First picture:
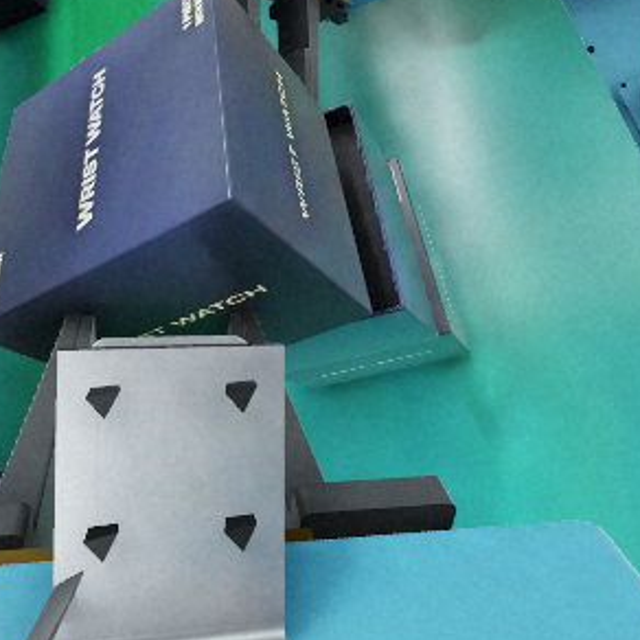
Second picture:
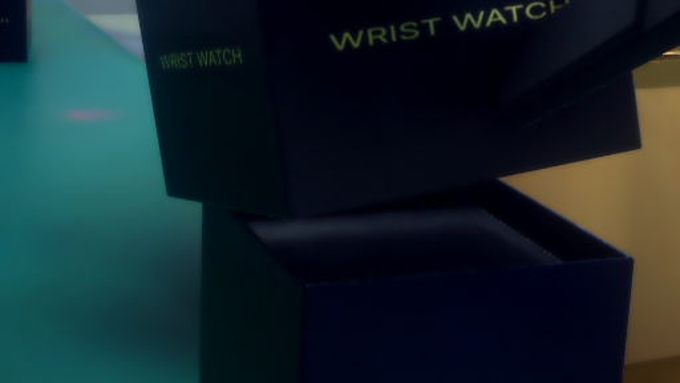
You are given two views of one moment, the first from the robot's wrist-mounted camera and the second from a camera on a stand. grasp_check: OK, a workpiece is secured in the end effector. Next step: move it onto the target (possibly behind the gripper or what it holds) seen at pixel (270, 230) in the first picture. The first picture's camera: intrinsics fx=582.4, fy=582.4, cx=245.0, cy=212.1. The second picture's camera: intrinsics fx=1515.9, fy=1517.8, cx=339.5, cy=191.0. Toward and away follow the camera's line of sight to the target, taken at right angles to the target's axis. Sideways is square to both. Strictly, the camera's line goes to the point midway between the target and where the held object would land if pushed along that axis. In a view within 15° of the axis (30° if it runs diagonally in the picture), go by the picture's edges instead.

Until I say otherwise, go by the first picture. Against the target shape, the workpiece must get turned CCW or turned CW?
CW
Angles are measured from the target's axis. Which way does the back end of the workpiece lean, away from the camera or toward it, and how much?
Away from the camera, 14 degrees.
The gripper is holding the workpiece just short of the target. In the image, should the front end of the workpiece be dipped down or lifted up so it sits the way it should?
up
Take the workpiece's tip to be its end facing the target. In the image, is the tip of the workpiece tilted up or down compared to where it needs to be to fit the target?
down
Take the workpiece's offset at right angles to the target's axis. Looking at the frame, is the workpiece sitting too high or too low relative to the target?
Too low
